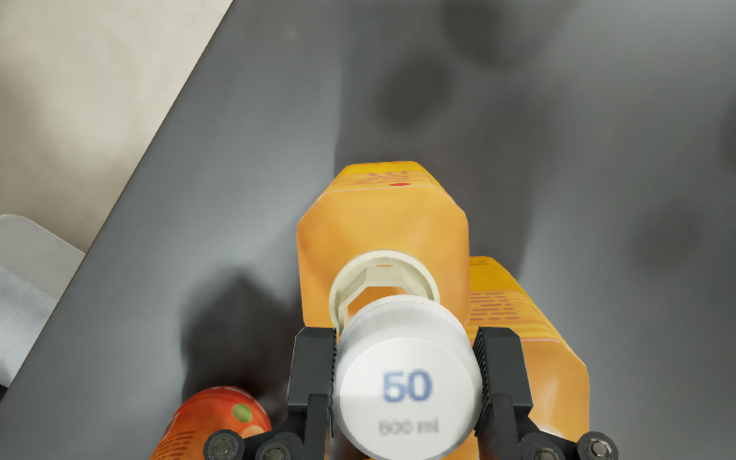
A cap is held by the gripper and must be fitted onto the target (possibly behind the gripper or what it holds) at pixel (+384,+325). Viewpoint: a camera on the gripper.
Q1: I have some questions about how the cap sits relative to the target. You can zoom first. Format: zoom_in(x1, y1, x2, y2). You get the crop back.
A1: zoom_in(300, 230, 530, 460)
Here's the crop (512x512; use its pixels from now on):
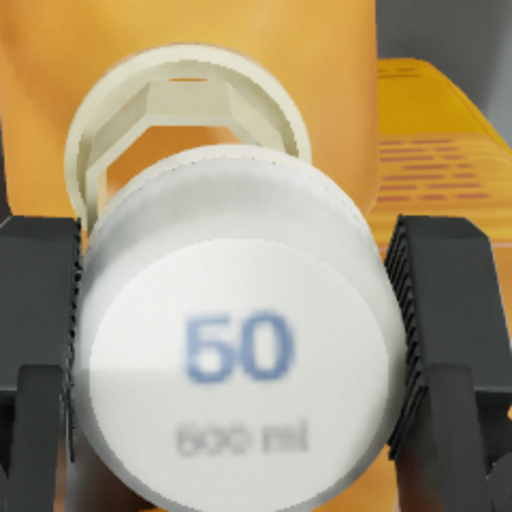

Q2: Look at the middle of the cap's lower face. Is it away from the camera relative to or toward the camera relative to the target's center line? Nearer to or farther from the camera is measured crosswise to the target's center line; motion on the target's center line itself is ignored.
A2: Away

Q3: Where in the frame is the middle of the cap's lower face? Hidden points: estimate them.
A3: (230,287)

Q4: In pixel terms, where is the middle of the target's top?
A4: (188,212)

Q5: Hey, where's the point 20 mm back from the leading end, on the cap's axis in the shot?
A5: (238,375)

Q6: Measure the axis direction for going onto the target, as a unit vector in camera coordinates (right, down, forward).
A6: [0.03, -0.18, 0.98]

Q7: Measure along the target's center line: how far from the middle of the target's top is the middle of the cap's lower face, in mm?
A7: 19.2 mm

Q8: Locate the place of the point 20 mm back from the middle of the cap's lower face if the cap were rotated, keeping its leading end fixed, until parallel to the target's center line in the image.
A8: (237,373)

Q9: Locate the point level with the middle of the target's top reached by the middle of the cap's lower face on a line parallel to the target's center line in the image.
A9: (225,225)
